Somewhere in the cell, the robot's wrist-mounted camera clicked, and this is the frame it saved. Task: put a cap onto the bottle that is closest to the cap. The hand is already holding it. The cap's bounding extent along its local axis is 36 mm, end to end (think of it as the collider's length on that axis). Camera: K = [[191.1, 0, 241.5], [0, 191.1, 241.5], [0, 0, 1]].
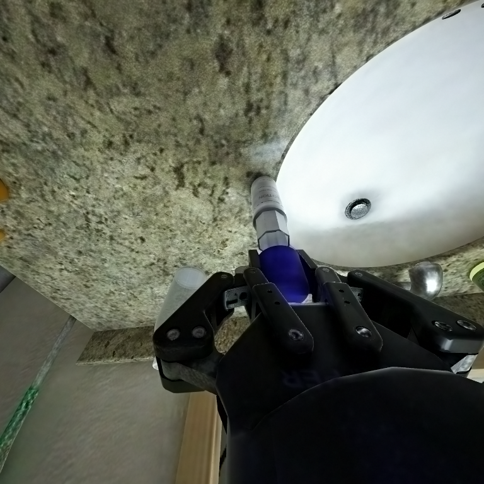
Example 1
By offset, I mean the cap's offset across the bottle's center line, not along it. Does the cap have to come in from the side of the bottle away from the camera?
Yes
